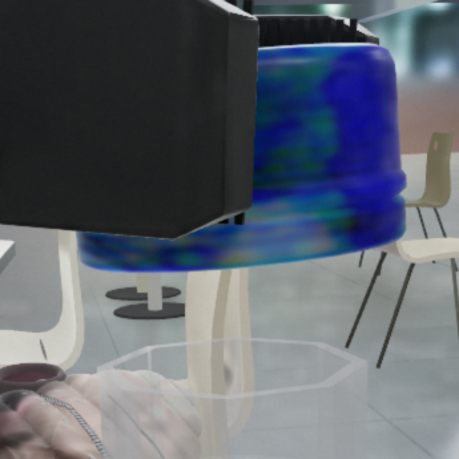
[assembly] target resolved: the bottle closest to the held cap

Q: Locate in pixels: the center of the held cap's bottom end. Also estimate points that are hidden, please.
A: [241, 247]
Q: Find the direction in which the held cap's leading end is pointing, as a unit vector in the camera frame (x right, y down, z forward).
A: [0.09, 0.96, 0.26]
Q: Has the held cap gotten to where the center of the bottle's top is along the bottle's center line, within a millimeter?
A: No
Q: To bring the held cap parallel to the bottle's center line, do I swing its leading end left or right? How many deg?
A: 3 degrees left
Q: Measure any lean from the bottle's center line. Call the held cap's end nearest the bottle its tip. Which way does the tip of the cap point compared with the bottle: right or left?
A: Right
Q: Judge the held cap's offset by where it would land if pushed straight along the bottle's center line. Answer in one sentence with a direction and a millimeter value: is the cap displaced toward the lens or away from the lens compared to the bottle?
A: It is displaced 2.4 mm away from the lens.
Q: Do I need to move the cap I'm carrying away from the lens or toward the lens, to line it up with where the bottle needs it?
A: I need to move it toward the lens.
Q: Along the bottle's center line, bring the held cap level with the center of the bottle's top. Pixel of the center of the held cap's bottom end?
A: [244, 358]
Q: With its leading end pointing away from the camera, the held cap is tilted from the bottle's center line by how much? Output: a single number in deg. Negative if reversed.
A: 0
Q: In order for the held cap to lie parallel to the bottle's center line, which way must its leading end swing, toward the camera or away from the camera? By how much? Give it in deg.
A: 0 degrees
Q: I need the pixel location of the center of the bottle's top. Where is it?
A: [231, 364]
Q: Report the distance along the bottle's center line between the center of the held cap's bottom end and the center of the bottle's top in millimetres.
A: 11.0 mm
